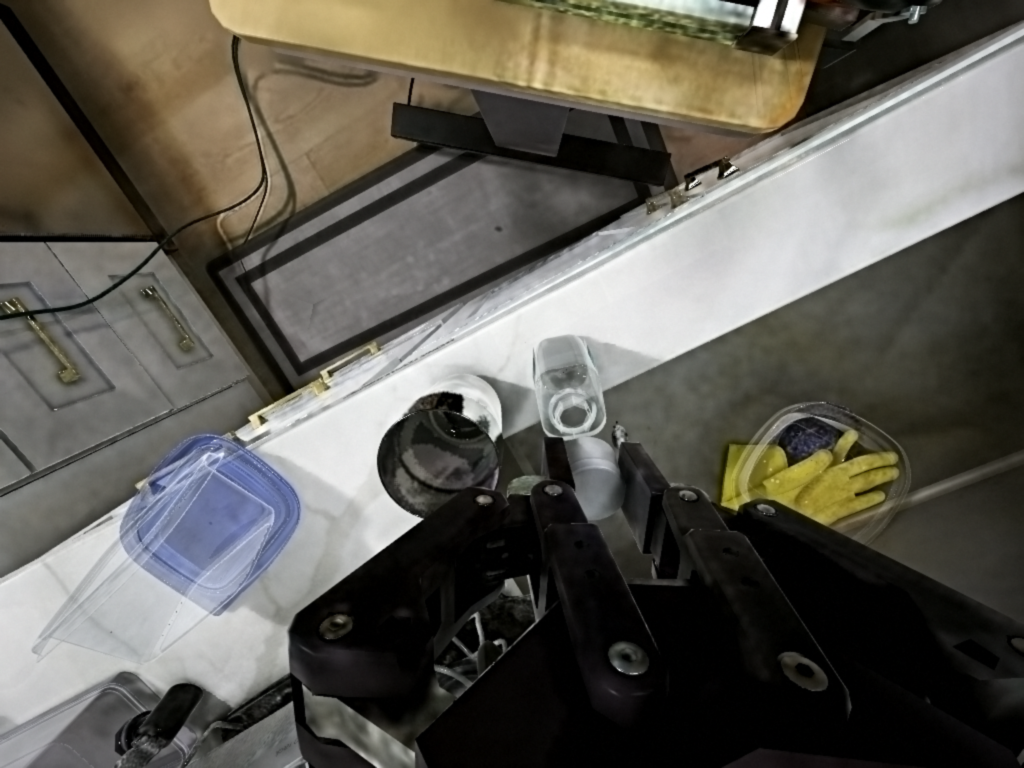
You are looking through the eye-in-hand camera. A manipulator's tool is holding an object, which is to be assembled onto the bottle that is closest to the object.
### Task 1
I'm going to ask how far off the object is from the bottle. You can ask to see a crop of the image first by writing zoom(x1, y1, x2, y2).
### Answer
zoom(470, 360, 640, 530)
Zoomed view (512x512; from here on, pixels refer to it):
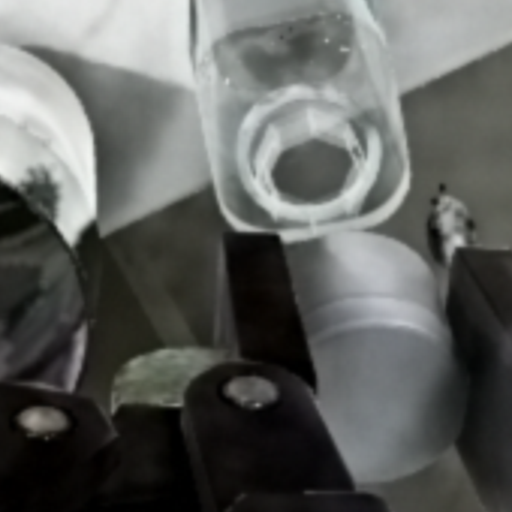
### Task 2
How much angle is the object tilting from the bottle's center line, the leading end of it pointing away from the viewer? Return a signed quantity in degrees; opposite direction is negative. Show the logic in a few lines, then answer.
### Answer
Leading end at (346, 308)
10 mm back along its center line: (357, 358)
If it were straight, that would be at (354, 346)
The difference has a component of 12.7 px away from the viewer
At about 7.62 px/mm, that's 12.7 / 7.62 = 1.7 mm
Its tail end leans asin(1.7 / 10) = 10° that way, so its leading end points toward the viewer
Answer: -10
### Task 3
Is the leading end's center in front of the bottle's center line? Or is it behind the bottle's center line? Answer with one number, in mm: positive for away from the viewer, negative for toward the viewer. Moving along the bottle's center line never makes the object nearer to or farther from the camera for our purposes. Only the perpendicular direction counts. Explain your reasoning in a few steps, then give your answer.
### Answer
Leading end at (346, 308), bottle at (314, 183)
Gap along the axis ≈ 49.8 mm
Pushed straight on, it lands at (313, 165)
Its miss has a component of 17.8 px toward the viewer
Scale that way ≈ 5.88 px/mm
Offset = 17.8 / 5.88 = 3.0 mm
Answer: -3.0
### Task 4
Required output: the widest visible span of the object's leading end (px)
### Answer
187
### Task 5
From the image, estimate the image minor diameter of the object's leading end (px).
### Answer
151
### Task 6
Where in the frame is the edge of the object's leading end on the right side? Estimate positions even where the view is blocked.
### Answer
(438, 289)
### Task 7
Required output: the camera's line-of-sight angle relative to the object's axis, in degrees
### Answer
37
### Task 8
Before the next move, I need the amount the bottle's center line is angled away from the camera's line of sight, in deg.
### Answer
22
